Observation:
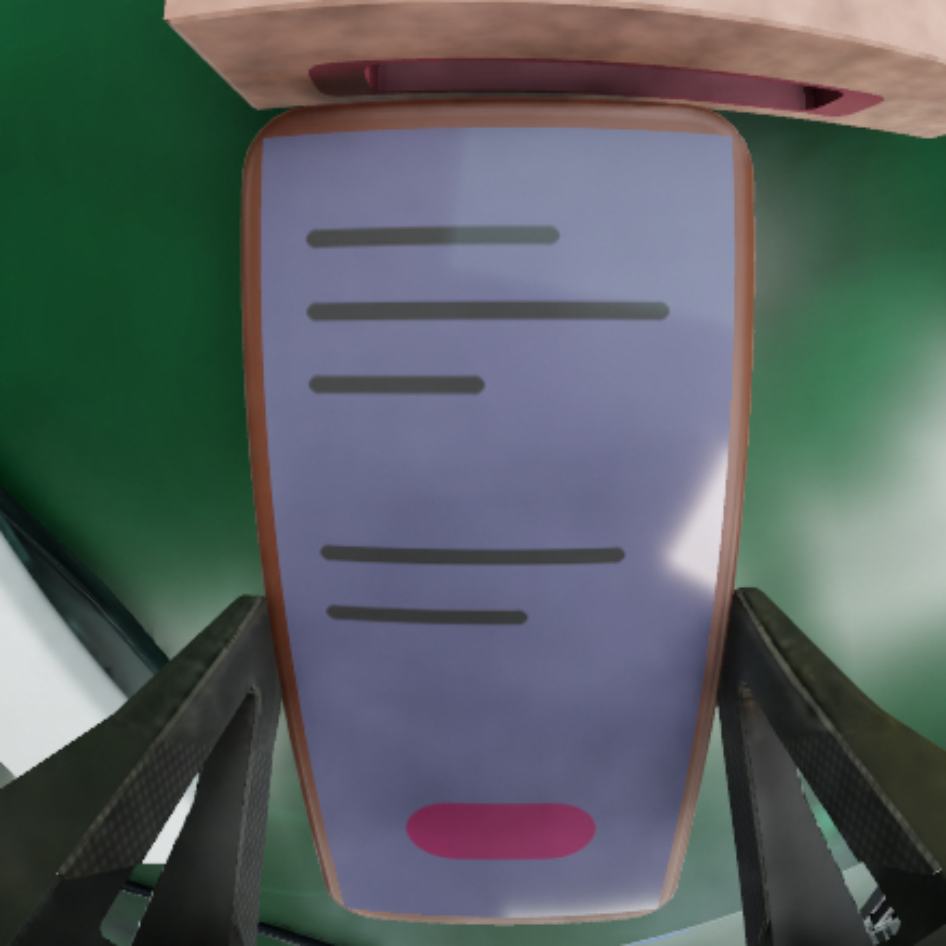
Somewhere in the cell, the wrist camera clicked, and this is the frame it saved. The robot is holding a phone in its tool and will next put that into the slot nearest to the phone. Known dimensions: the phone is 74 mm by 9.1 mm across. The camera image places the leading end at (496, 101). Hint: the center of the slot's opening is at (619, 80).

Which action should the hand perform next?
Turn the phone 6° clockwise, as seen from its back end. Shift the phone 18.5 mm right and 9.4 mm away from the camera. Then push it straight in.
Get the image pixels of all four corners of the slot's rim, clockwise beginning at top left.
(361, 64), (851, 93), (810, 111), (370, 92)
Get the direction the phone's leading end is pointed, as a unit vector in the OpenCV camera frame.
[0.00, -0.99, -0.11]
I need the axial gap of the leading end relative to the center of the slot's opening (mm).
5.9 mm
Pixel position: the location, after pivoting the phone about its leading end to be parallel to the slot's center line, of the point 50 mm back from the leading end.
(504, 449)
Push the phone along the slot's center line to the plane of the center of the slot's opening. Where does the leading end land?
(496, 64)
